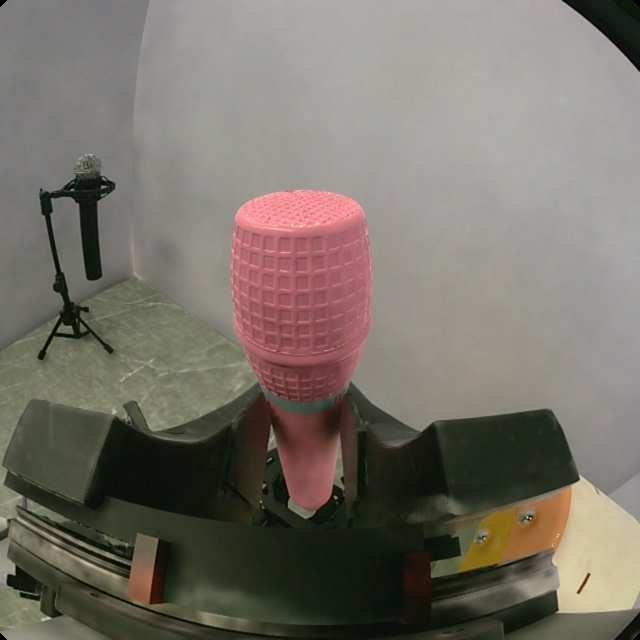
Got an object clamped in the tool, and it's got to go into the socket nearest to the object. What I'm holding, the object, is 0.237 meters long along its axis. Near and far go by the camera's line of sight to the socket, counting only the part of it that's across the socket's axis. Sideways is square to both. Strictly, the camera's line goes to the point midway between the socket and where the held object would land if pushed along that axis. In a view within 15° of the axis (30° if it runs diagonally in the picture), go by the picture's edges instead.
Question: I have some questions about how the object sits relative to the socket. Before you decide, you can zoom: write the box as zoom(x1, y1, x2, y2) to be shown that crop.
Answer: zoom(260, 450, 360, 550)
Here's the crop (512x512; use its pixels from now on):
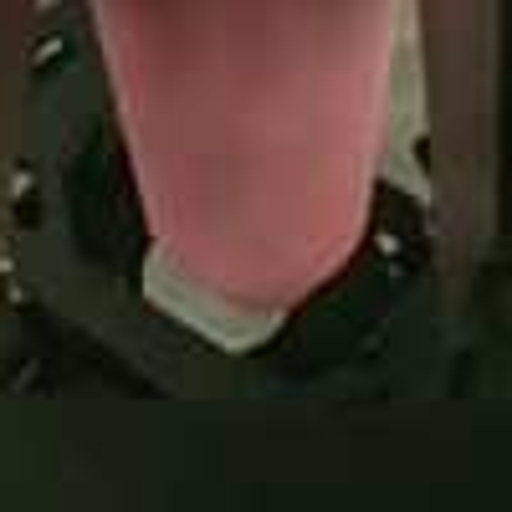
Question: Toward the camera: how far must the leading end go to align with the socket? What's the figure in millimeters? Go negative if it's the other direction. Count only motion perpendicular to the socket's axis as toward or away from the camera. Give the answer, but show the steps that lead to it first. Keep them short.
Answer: Leading end at (260, 270), socket at (219, 277)
Gap along the axis ≈ 27.0 mm
Pushed straight in, it lands at (231, 312)
Its miss has a component of 24.2 px toward the camera
Scale that way ≈ 5.04 px/mm
Offset = 24.2 / 5.04 = 4.8 mm
So: -4.8
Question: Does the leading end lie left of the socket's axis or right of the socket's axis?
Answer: right
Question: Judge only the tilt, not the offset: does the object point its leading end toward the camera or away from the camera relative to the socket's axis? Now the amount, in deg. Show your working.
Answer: Leading end at (260, 270)
50 mm back along its center line: (255, 167)
If it were straight, that would be at (330, 167)
The difference has a component of 33.9 px toward the camera
At about 6.42 px/mm, that's 33.9 / 6.42 = 5.3 mm
Its tail end leans asin(5.3 / 50) = 6° that way, so its leading end points away from the camera
So: away, 6 degrees
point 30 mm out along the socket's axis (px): (250, 227)
